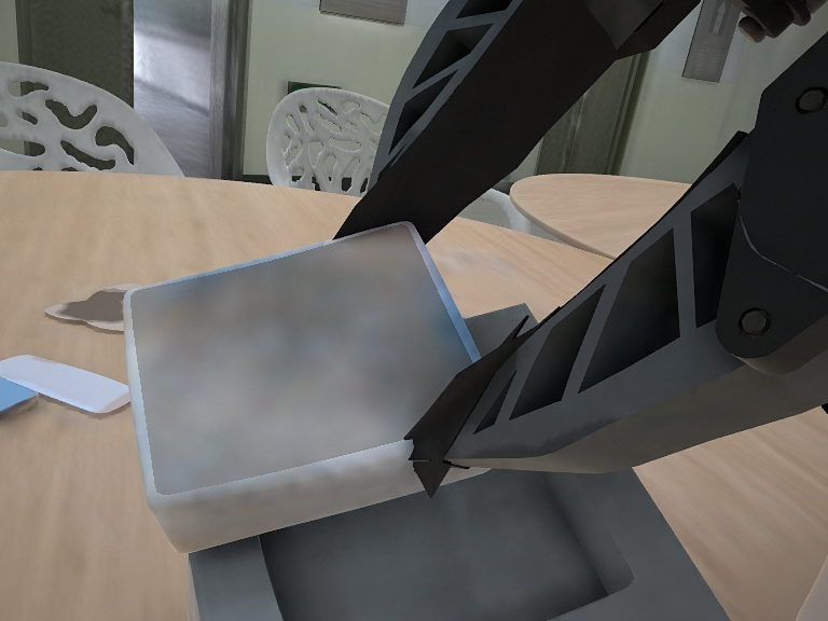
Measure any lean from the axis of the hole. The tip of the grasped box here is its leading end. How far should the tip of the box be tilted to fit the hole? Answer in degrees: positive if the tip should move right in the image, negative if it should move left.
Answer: -5°
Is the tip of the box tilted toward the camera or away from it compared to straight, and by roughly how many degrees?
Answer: Toward the camera, 2°
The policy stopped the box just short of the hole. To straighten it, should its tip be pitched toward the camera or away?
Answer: Its tip should be pitched away from the camera.
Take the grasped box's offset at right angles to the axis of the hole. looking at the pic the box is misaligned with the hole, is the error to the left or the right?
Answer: to the left
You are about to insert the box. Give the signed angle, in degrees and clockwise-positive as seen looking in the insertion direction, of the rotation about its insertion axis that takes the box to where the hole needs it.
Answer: -4°
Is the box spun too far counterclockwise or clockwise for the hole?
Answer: Clockwise
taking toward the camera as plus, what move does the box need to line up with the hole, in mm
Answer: +19.6 mm
